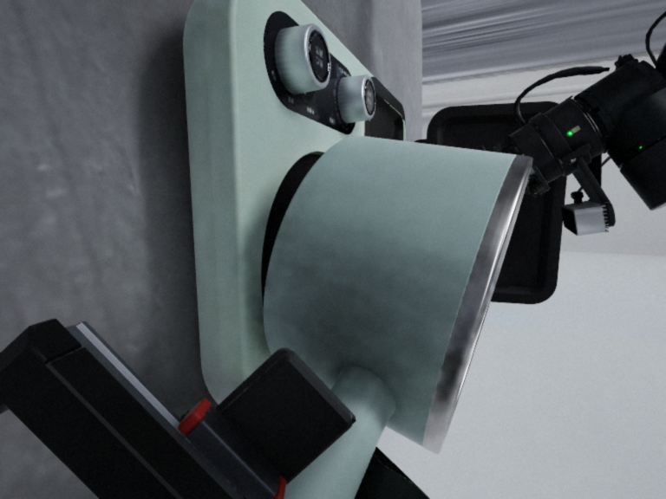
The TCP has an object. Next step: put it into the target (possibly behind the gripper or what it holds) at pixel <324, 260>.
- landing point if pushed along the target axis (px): [309, 255]
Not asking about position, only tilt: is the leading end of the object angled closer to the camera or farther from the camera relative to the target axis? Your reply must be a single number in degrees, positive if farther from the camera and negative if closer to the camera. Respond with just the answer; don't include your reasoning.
2.2
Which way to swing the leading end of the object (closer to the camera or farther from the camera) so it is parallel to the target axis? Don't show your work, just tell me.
closer
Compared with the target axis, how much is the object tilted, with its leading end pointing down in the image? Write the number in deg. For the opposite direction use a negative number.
-12.9
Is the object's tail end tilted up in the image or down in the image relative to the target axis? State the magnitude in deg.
down, 12.9°
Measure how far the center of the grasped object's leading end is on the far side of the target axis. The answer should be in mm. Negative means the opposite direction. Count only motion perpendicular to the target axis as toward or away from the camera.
-24
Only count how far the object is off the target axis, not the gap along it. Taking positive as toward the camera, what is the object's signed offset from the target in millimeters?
+24 mm
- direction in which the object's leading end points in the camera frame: [-0.86, -0.27, 0.44]
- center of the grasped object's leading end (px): [340, 257]
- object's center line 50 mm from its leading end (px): [413, 281]
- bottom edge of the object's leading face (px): [309, 367]
